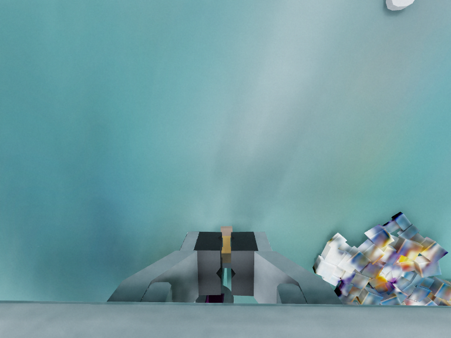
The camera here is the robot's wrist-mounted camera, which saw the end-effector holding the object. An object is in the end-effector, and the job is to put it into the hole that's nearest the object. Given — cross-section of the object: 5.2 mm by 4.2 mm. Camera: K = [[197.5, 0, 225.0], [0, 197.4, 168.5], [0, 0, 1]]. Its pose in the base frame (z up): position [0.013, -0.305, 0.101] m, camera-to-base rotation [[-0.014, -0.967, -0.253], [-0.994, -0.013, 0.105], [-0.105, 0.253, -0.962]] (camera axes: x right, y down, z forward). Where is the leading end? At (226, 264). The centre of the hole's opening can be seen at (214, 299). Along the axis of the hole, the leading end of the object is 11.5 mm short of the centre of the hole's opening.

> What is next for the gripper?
Tilt the object's back end 5° toward the viewer, pivoting on its leading end. Turn it 6° clockwise, as seen from its back end. Shift the object 6 mm to the left and 6 mm toward the viewer. Then push it straight in.
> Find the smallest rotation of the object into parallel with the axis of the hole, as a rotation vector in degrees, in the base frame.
[0, -5, 0]
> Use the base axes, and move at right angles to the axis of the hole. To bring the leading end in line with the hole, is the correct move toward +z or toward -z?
+z
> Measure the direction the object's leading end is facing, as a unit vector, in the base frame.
[-1.00, -0.01, 0.09]
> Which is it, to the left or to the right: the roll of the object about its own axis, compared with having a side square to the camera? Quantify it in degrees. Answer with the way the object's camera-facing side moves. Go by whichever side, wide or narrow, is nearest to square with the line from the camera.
0°
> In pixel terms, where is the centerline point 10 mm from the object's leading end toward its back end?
(226, 243)
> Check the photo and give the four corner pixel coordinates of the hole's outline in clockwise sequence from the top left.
(208, 293), (222, 294), (221, 306), (205, 304)
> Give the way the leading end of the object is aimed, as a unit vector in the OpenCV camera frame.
[0.01, 0.99, 0.17]
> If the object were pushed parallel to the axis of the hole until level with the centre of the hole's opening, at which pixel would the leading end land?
(227, 286)
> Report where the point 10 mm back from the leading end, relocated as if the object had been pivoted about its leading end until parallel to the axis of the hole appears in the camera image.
(226, 244)
